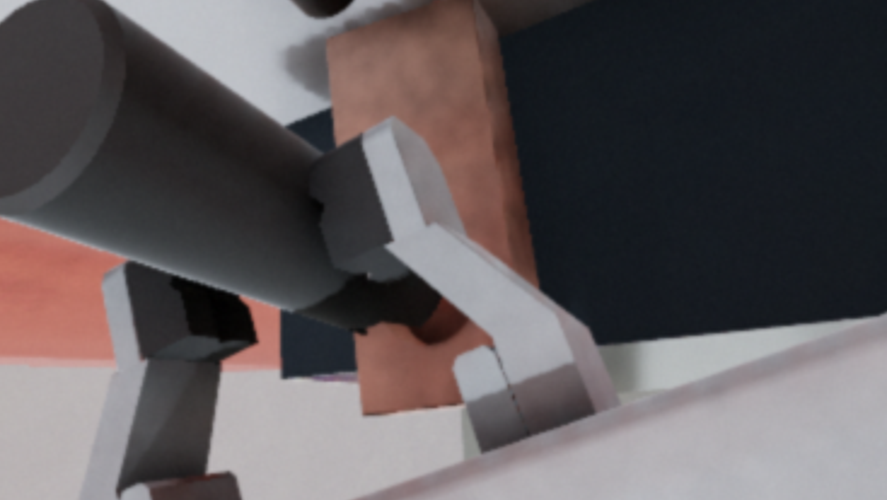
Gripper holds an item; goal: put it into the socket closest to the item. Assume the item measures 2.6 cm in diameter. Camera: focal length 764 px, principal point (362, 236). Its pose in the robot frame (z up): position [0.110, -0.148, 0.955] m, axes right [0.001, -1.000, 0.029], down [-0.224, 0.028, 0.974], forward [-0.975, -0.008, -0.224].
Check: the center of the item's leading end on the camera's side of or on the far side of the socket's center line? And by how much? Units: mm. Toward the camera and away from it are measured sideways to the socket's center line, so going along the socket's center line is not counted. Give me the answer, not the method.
Camera's side, 8.3 mm
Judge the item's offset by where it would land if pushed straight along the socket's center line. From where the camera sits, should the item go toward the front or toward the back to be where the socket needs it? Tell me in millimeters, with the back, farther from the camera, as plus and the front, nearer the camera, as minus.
+8.3 mm
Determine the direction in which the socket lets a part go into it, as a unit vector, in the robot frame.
[-0.90, -0.43, 0.00]
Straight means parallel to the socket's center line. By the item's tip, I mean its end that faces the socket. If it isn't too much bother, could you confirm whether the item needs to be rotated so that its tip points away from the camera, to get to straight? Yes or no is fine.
Yes
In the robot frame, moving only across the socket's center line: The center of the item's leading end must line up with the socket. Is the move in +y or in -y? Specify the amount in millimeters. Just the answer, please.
+y, 6.9 mm
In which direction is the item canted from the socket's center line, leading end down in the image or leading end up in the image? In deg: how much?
Down, 3°
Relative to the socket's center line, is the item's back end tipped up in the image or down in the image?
Up
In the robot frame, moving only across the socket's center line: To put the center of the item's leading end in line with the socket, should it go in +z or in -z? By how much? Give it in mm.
-z, 3.1 mm
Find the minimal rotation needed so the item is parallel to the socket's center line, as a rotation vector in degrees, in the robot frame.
[2, -4, -2]
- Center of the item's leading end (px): (387, 276)
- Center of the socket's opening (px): (424, 290)
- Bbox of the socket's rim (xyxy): [375, 237, 476, 345]
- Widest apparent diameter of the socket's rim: 108 px
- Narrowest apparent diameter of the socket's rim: 100 px
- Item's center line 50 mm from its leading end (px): (245, 205)
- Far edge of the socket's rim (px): (378, 274)
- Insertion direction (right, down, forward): [0.43, 0.19, 0.88]
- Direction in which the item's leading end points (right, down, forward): [0.46, 0.26, 0.85]
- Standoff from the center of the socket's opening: 41.7 mm
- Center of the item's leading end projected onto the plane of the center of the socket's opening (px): (453, 300)
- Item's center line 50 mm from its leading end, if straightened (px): (252, 227)
